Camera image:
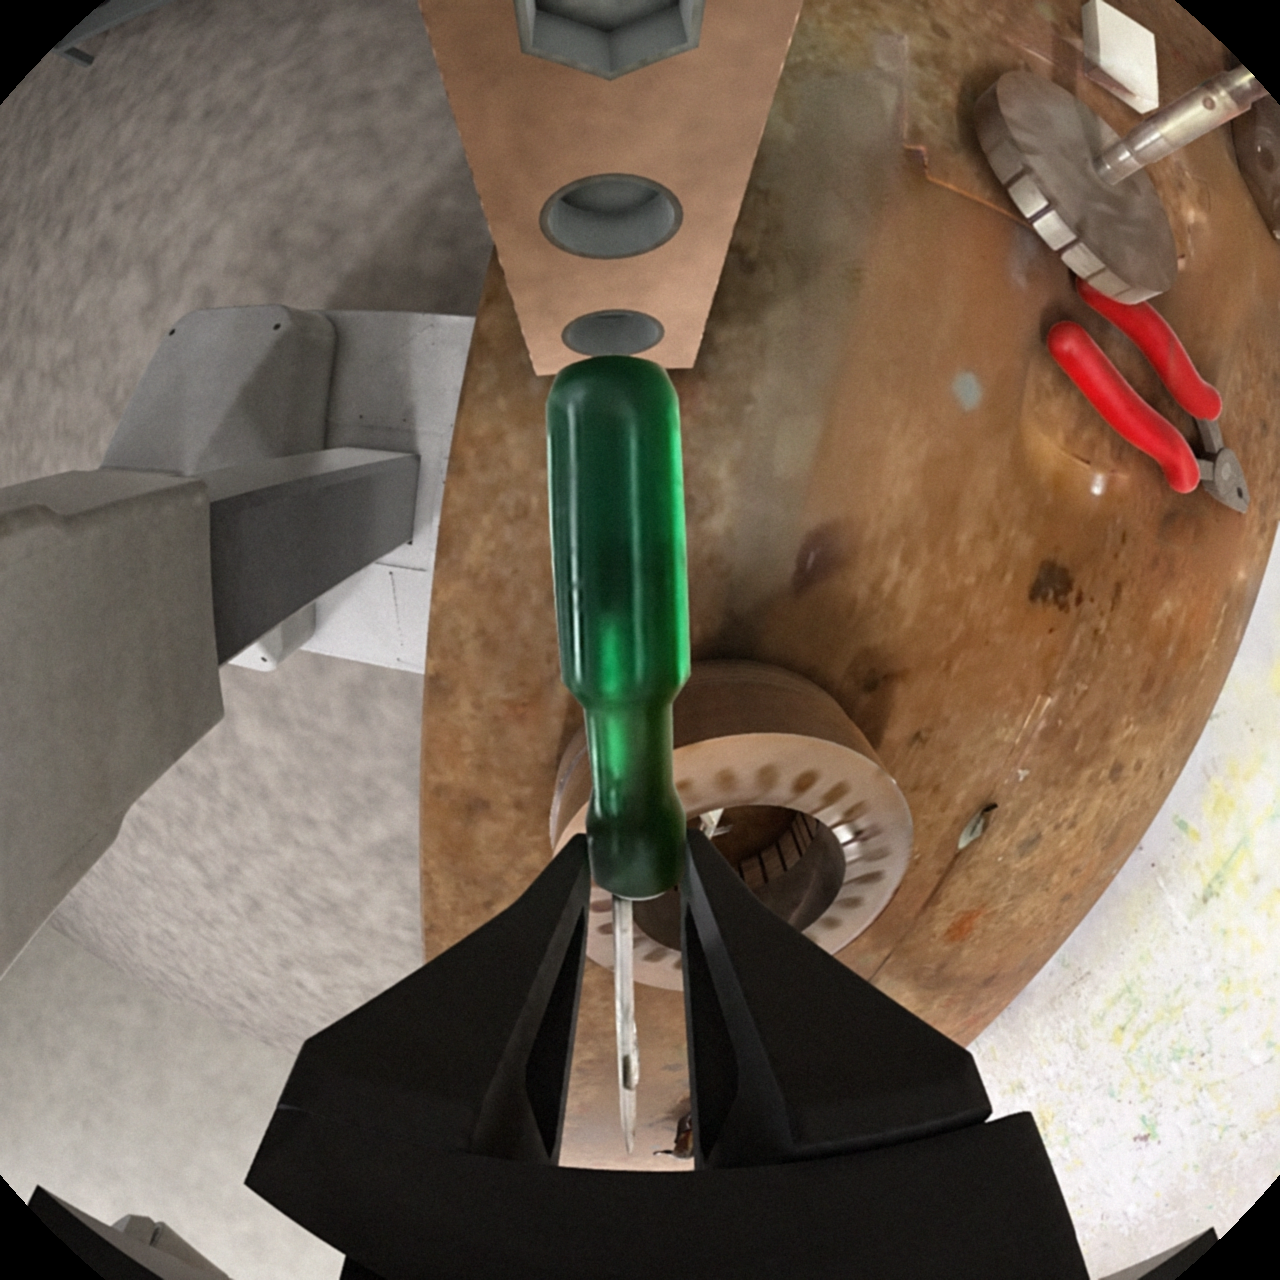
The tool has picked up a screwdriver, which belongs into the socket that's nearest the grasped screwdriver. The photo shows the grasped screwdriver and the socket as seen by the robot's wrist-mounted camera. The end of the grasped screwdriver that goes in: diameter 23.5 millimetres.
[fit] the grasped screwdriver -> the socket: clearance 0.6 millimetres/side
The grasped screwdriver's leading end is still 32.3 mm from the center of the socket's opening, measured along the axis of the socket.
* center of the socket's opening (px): (611, 220)
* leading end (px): (610, 361)
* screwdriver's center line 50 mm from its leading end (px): (622, 636)
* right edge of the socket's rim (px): (674, 218)
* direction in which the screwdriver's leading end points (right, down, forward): [-0.05, -0.99, -0.12]
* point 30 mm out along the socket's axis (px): (618, 343)
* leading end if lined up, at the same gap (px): (618, 354)
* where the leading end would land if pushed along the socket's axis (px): (603, 228)
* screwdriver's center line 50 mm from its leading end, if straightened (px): (625, 638)

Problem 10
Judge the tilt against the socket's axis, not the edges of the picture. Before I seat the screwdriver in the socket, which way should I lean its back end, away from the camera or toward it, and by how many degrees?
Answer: Toward the camera, by 6 degrees.

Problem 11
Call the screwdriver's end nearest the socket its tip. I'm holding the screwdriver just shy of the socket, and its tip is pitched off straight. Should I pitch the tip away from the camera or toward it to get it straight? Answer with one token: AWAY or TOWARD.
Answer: AWAY

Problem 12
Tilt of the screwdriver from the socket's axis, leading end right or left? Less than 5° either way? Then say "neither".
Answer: neither

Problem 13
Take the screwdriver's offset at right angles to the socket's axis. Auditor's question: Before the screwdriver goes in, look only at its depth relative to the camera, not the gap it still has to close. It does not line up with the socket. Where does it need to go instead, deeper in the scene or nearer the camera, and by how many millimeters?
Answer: Nearer the camera, 2.5 mm

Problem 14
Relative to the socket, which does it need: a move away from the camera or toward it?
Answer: toward
